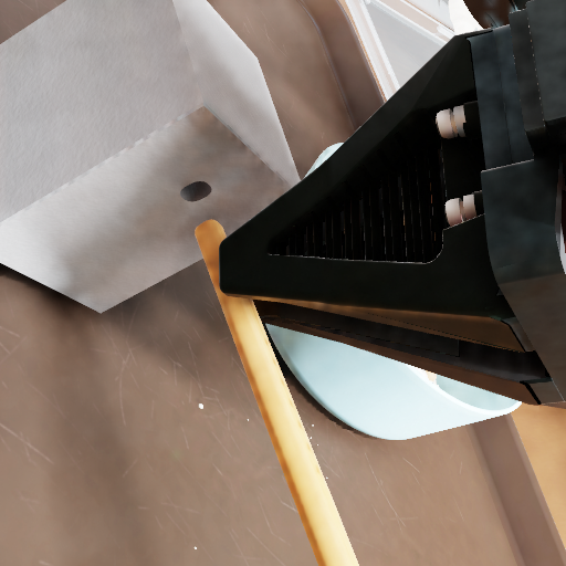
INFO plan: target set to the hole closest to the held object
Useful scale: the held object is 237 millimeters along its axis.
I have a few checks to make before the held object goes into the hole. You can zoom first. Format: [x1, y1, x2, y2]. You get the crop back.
[120, 150, 260, 290]
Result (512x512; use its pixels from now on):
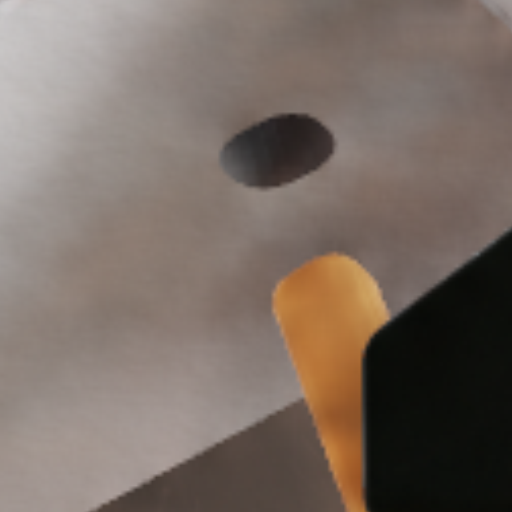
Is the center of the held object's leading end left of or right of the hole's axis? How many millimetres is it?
0 mm
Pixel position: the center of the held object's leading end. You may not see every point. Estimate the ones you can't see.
(320, 283)
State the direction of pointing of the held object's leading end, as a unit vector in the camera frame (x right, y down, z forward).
[-0.33, -0.77, 0.55]
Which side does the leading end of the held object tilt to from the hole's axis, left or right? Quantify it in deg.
left, 4°
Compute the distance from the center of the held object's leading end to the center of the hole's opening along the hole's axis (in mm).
12 mm
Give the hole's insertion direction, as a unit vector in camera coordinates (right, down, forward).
[-0.27, -0.83, 0.48]
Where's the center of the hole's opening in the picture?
(277, 152)
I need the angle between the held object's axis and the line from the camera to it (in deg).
52°
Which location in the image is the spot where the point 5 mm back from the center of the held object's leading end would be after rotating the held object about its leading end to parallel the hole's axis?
(336, 341)
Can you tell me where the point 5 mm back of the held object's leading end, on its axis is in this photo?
(340, 336)
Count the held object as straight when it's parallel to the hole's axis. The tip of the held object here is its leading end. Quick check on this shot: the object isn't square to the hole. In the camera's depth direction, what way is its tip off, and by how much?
Away from the camera, 5°
